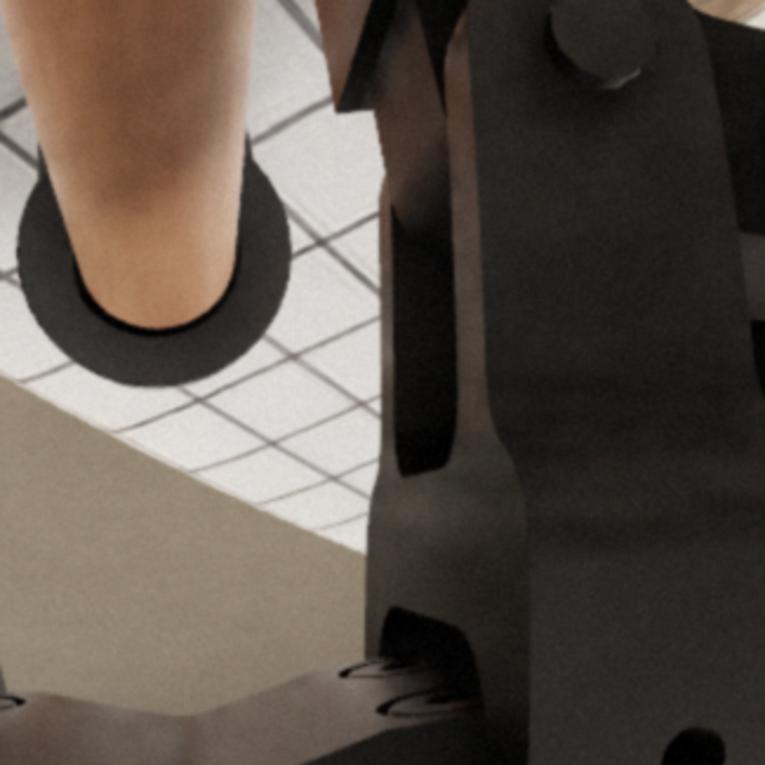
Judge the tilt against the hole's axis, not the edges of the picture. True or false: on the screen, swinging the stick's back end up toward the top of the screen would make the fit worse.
True

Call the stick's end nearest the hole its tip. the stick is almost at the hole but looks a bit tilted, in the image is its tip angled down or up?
its tip is angled down.

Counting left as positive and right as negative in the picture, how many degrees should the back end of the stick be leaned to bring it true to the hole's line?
-2°

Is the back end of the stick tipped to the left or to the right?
left

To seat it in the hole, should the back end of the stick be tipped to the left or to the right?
right

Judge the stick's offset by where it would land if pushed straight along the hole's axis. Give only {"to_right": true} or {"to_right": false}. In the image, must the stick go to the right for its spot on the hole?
{"to_right": false}

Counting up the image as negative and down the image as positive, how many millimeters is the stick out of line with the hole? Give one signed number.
+2.1 mm

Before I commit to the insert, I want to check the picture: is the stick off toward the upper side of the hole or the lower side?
It's off toward the lower side in the picture.
